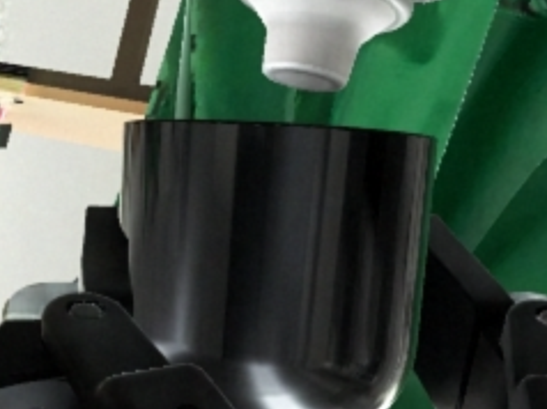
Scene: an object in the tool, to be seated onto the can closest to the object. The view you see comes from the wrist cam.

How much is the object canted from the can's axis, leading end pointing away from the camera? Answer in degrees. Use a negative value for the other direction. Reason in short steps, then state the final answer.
If it were straight, the object would be seen about 79° from end-on
It's seen about 87° from end-on
Its rear end leans 87 - 79 = 8° further from the camera, so its leading end points nearer to the camera
Answer: -8
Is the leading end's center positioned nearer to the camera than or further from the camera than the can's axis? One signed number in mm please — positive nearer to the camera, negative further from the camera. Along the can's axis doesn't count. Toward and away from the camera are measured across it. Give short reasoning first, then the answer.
Leading end at [275, 131], can at [302, 81]
Gap along the axis ≈ 12.0 mm
Pushed straight on, it lands at [290, 65]
Its miss has a component of 12.9 px nearer to the camera
Scale that way ≈ 1.4 px/mm
Offset = 12.9 / 1.4 = 9.2 mm
Answer: 9.2
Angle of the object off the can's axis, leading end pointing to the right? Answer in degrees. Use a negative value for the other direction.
-9
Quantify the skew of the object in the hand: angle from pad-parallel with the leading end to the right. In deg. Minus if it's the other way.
2
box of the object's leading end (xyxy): [123, 118, 437, 141]
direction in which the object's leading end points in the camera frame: [0.06, -1.00, -0.05]
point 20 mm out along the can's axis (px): [278, 185]
